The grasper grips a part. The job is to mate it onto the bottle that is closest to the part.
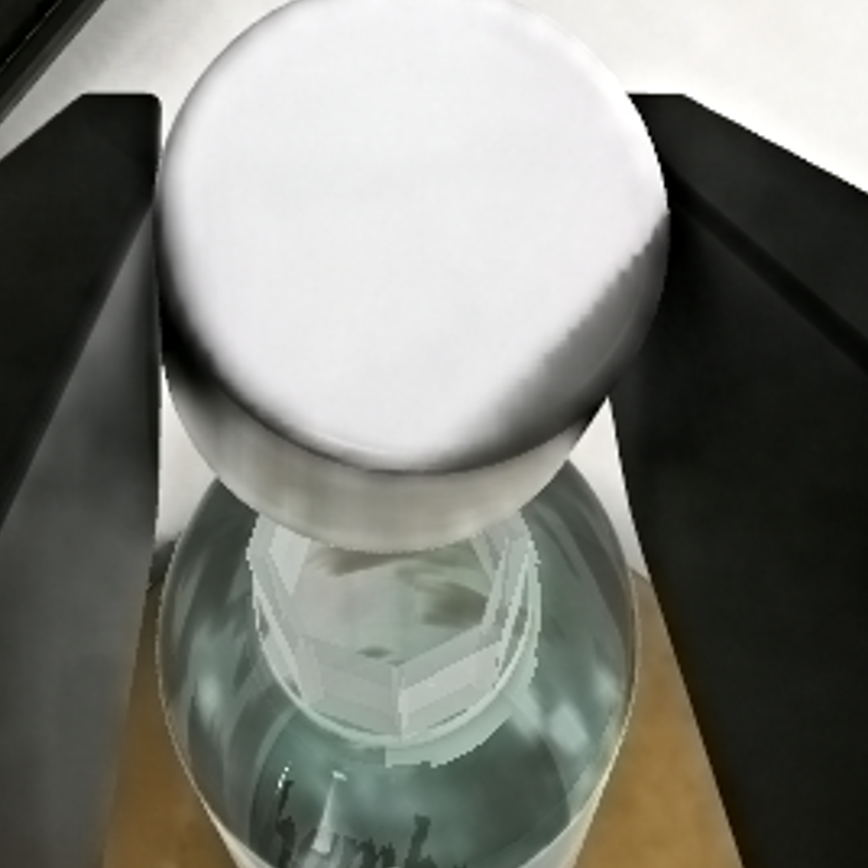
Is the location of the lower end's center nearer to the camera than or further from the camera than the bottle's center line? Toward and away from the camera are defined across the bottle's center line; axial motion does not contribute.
Further
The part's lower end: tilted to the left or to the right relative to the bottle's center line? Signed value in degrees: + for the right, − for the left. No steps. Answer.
-4.5
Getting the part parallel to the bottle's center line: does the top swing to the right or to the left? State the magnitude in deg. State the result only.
Left, 4.5°
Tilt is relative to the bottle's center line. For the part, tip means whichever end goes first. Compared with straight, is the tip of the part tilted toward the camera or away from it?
The tip is tilted 5.9° away from the camera.
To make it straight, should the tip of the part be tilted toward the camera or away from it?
The tip should be tilted 5.9° toward the camera.
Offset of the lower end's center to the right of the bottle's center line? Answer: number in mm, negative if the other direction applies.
0
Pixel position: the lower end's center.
[381, 327]
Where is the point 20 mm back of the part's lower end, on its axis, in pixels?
[411, 213]
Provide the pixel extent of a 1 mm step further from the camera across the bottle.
15.8
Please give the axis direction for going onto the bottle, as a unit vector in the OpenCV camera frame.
[0.07, 0.49, 0.87]
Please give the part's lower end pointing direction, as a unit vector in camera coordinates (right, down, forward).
[-0.02, 0.40, 0.92]
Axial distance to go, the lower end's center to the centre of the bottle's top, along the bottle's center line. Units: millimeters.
Hard to tell from nearly end-on: probably 23 to 38 mm. A side view would settle it.
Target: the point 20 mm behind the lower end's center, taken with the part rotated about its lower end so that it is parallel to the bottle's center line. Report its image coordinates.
[371, 171]
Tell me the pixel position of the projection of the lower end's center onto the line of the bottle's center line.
[378, 396]
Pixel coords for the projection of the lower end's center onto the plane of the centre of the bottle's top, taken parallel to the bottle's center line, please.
[390, 485]
